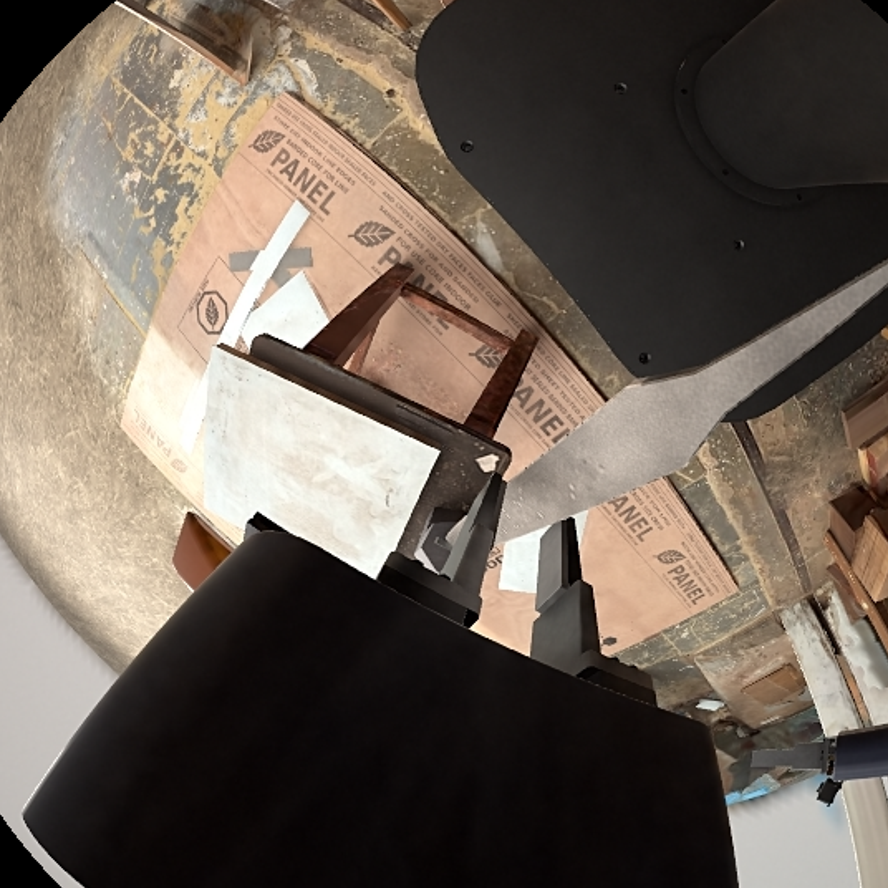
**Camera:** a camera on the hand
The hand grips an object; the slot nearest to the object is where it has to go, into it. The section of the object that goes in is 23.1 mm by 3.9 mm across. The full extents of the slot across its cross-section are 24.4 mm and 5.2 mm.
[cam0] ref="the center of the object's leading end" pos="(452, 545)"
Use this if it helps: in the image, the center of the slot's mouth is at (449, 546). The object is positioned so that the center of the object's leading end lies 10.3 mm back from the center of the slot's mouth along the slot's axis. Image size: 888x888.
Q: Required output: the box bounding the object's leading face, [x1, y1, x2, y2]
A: [444, 535, 461, 556]
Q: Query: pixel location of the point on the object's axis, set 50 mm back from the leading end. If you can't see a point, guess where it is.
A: (467, 537)
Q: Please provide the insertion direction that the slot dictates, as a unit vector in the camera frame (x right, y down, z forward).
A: [-0.29, 0.33, 0.90]
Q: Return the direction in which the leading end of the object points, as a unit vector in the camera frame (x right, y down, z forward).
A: [-0.29, 0.30, 0.91]
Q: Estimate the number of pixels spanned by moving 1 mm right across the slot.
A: 1.1
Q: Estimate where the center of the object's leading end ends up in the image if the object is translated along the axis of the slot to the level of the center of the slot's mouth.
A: (450, 547)
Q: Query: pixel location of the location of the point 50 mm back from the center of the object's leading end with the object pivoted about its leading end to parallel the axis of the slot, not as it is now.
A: (467, 535)
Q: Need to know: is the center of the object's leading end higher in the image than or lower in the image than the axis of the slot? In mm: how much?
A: Lower, 0.6 mm
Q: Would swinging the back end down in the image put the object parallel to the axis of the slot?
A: No
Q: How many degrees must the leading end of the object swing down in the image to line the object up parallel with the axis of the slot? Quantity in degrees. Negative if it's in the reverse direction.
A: 2
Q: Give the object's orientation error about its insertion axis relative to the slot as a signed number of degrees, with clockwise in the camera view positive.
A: 25°
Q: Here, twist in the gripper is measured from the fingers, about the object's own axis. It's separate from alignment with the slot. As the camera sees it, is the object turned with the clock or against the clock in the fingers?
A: with
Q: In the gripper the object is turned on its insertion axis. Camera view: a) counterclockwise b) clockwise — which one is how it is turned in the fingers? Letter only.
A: b
